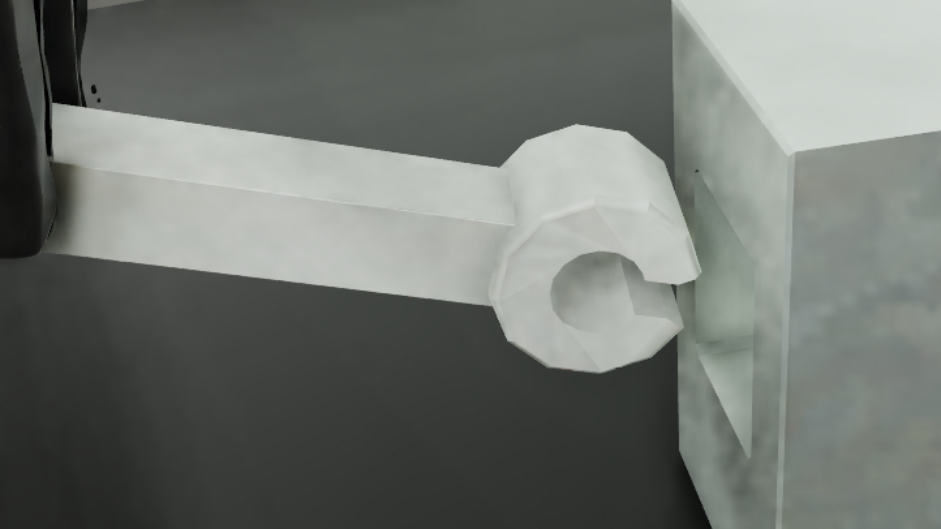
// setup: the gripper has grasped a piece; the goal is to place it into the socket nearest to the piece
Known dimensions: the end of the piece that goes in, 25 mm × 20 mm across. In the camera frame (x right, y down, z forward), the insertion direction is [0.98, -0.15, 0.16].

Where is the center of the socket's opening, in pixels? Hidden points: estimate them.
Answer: [722, 312]

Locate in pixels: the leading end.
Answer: [679, 260]

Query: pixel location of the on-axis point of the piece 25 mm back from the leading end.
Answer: [486, 234]

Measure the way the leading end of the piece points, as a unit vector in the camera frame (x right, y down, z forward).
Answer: [0.97, 0.13, 0.23]

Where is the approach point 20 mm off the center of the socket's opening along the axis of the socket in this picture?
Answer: [572, 336]

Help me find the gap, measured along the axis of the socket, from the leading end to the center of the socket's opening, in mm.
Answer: 5.4

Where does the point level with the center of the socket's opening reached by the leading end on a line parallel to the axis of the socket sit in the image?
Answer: [720, 254]

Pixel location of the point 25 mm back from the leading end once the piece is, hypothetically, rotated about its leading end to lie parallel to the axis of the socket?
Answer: [486, 291]

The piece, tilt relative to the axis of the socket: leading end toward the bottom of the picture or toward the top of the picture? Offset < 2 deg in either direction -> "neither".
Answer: down

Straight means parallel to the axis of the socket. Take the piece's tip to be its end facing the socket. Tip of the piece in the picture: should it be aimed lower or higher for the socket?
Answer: higher

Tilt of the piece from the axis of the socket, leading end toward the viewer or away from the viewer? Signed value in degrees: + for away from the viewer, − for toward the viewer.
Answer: 5

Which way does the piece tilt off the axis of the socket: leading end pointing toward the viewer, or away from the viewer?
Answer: away

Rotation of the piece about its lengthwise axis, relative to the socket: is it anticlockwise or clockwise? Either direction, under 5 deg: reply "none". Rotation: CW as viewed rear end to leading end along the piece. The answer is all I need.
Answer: none

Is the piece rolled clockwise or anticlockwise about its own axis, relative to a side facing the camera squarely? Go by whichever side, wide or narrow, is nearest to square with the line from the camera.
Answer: clockwise

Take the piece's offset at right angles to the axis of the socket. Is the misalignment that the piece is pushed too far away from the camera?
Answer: No

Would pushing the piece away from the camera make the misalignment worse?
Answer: No
